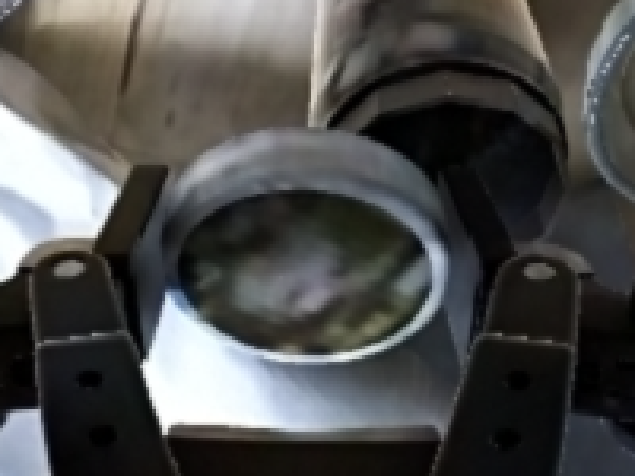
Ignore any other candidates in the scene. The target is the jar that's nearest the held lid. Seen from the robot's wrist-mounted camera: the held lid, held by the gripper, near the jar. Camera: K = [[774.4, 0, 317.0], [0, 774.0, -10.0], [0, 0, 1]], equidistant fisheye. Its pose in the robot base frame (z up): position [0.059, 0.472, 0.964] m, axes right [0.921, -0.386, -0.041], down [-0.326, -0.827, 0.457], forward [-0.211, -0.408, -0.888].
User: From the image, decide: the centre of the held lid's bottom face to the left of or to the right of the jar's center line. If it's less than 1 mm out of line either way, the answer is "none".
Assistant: left

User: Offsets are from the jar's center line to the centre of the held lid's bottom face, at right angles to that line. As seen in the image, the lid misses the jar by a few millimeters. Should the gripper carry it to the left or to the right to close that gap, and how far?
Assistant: To the right, 27.1 mm

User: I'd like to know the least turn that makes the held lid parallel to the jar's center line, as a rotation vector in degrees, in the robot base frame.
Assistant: [-1, -1, 0]

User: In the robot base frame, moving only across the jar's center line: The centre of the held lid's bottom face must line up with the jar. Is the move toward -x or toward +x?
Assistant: +x

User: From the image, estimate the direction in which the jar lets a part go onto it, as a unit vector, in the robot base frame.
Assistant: [0.00, 0.00, -1.00]

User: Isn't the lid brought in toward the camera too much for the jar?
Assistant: No

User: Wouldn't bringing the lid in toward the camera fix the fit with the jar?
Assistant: Yes
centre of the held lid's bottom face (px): (305, 236)
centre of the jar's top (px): (447, 199)
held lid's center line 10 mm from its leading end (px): (304, 274)
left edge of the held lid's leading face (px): (165, 237)
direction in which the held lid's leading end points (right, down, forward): [0.02, -0.47, 0.88]
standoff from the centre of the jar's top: 3.4 mm
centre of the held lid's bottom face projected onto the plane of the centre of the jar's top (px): (306, 223)
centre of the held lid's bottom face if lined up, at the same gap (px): (449, 211)
